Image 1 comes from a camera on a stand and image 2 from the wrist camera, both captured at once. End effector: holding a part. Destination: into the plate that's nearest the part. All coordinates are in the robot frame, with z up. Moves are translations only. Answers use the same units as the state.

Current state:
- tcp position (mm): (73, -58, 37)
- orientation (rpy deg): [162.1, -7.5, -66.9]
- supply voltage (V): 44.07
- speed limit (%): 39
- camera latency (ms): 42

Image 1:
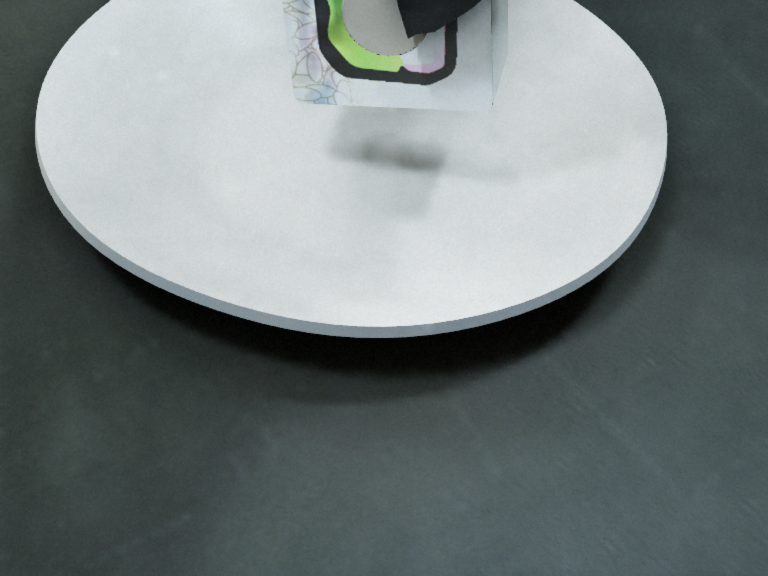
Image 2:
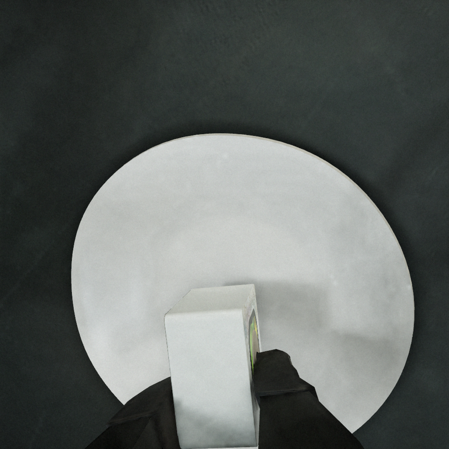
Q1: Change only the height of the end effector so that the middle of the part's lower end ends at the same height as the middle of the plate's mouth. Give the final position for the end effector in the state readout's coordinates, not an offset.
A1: (73, -58, 32)

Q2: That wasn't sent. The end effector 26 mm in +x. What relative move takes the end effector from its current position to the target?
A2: (26, 0, 0)

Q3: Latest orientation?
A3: [162.1, -7.5, -66.9]
